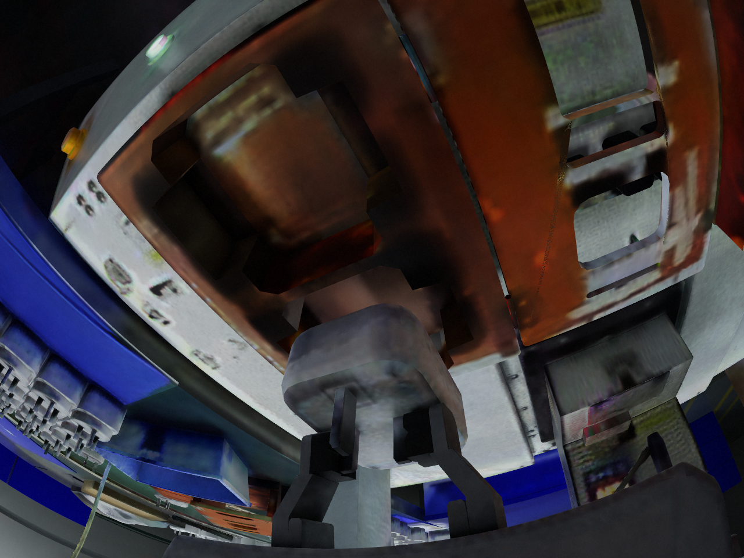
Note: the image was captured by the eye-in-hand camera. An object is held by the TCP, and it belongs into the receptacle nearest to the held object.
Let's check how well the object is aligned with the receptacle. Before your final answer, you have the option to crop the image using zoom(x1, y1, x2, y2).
zoom(190, 138, 610, 558)
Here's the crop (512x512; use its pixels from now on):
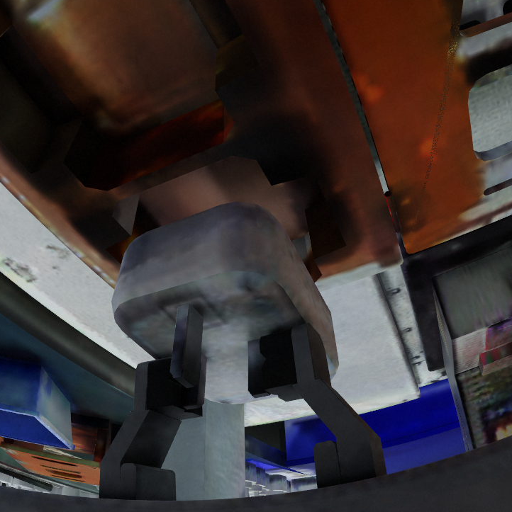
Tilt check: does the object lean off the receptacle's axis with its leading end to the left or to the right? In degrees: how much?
right, 1°
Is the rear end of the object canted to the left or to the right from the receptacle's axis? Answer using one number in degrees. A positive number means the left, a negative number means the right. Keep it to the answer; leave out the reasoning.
1
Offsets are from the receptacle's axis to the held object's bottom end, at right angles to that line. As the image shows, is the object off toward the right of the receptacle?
Yes
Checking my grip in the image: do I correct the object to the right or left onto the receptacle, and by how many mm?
Left, 3.9 mm
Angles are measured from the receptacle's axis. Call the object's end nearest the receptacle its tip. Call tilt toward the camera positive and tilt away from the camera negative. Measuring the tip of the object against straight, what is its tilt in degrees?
-5°
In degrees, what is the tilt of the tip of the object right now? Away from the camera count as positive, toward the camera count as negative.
+5°
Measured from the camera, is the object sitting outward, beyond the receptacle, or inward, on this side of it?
Inward
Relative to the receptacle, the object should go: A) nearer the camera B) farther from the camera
B
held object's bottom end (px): (235, 285)
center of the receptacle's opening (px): (225, 249)
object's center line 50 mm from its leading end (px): (233, 411)
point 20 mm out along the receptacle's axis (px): (225, 289)
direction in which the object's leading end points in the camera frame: [0.03, -0.58, 0.81]
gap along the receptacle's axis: 22.4 mm
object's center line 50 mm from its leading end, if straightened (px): (237, 416)
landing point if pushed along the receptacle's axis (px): (235, 240)
